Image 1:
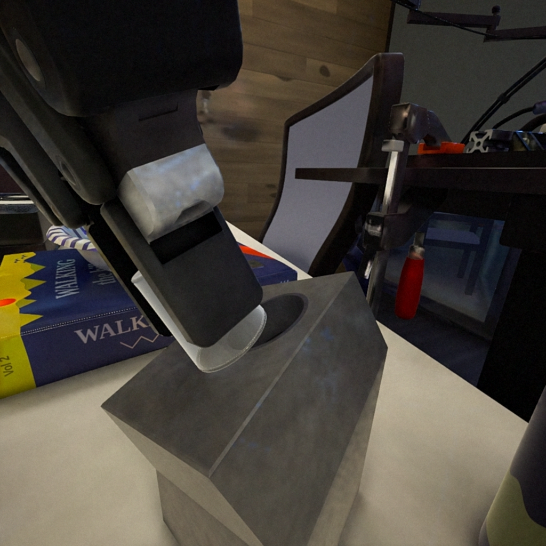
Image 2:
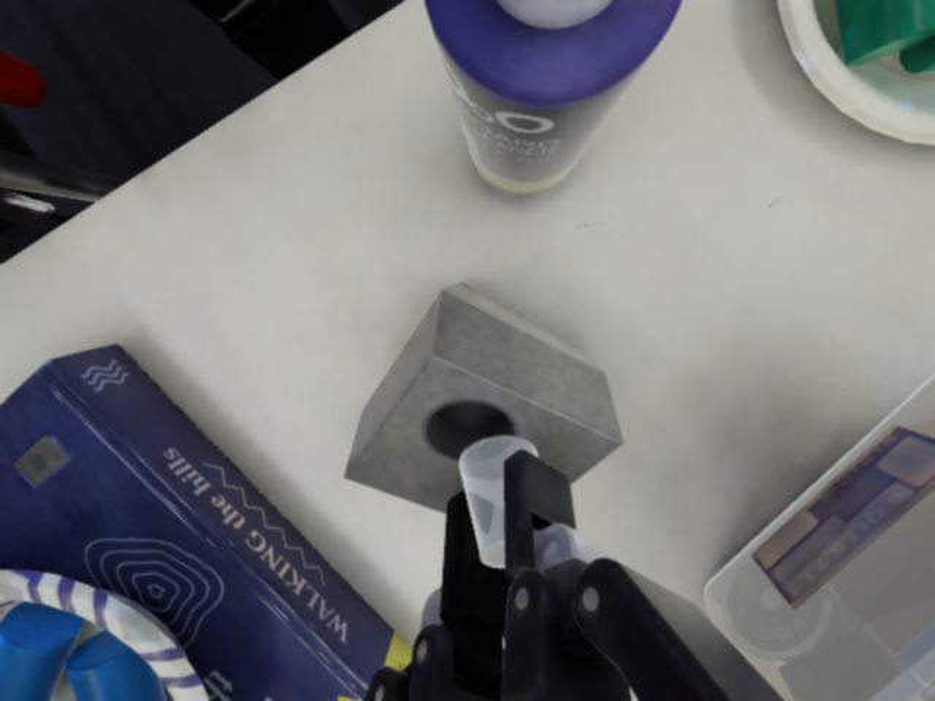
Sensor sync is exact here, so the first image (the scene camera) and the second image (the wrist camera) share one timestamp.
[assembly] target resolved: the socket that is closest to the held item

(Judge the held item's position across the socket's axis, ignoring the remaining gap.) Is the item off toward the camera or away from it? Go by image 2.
away
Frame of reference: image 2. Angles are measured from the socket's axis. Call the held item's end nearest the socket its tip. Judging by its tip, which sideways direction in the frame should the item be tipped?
Right
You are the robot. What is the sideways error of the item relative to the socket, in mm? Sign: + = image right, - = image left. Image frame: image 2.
+9 mm
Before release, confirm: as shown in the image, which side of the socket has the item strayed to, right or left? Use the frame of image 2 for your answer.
Right
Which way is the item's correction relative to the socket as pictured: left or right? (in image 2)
Left
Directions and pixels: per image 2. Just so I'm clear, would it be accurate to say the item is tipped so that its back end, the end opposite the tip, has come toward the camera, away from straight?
No
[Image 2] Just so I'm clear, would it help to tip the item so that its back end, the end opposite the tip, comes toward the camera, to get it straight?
Yes
